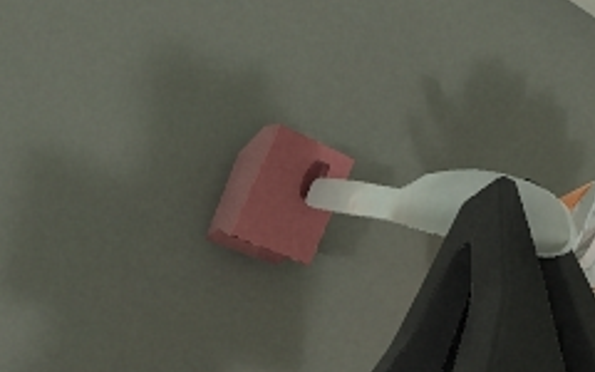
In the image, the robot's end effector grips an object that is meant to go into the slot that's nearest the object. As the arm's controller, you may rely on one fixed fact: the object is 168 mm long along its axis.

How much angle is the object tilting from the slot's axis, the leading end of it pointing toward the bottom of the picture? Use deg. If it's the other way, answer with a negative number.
1
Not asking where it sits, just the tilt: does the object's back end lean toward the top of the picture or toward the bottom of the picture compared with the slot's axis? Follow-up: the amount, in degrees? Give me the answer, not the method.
1° up
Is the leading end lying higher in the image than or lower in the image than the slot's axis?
Lower
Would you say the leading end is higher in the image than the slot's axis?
No
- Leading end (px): (312, 191)
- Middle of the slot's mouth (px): (313, 180)
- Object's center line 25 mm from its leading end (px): (331, 194)
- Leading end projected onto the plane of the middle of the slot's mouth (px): (310, 191)
